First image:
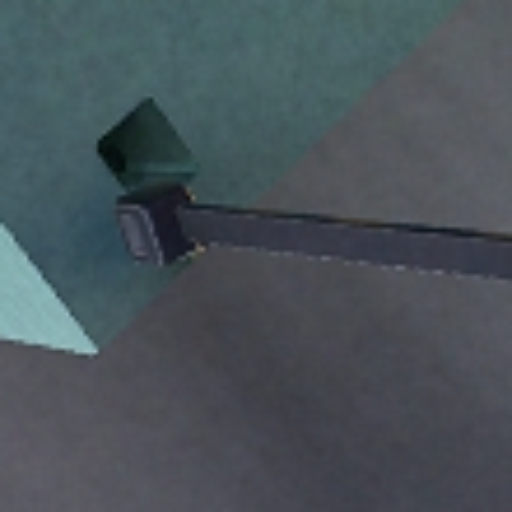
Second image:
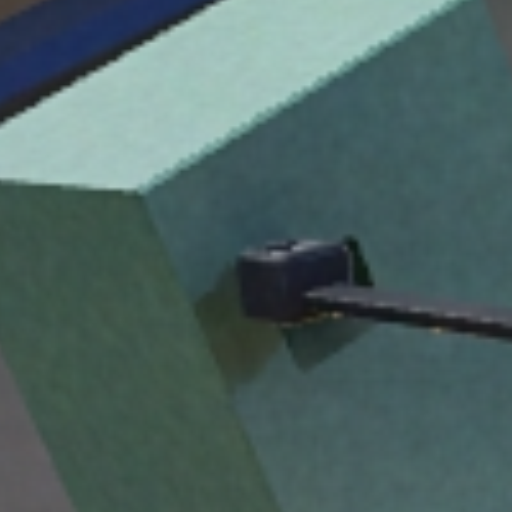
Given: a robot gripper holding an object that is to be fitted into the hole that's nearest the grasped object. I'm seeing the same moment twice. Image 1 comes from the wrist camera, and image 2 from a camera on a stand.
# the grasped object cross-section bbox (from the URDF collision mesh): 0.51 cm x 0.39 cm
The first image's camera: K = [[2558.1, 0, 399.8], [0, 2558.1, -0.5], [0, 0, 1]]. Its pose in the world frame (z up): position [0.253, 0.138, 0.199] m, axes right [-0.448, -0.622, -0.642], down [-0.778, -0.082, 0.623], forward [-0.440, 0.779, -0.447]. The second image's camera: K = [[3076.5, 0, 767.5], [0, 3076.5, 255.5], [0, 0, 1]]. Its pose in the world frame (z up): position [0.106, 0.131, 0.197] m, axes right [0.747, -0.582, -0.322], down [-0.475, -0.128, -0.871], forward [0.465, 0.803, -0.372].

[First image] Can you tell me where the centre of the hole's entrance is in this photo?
(148, 157)
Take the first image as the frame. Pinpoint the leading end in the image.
(141, 221)
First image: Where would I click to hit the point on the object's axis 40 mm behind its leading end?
(465, 258)
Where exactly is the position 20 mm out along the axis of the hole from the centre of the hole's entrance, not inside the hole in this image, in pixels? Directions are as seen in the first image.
(290, 164)
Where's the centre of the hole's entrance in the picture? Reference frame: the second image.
(326, 303)
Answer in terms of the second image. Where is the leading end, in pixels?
(270, 277)
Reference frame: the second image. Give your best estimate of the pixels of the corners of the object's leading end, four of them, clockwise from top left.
(228, 253), (302, 235), (310, 300), (237, 319)
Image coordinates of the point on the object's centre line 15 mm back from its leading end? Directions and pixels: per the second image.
(421, 298)
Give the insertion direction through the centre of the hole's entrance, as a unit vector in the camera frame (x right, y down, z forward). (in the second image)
[-0.68, -0.06, 0.73]
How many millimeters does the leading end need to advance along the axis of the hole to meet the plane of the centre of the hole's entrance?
0 mm
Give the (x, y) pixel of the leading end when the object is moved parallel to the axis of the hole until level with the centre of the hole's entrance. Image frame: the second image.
(265, 276)
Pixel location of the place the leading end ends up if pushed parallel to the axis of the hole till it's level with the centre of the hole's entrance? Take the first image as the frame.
(138, 221)
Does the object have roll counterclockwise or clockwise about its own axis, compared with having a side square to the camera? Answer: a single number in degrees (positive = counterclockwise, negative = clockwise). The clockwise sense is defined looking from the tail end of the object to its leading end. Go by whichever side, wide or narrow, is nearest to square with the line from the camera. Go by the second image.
18.6
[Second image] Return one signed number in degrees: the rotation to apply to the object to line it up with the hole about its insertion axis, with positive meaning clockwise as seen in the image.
-17.0
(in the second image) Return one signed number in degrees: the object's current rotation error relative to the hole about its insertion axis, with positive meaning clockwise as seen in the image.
17.0
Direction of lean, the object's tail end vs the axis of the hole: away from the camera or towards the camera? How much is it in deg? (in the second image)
towards, 0.7 deg
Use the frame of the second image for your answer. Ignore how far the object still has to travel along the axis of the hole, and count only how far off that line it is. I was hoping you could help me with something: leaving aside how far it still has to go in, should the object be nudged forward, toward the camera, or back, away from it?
back
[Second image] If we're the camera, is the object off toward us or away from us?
toward us
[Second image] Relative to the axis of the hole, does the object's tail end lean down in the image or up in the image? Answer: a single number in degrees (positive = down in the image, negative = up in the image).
0.8
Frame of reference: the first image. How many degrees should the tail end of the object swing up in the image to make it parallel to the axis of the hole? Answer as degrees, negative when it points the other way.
0.5
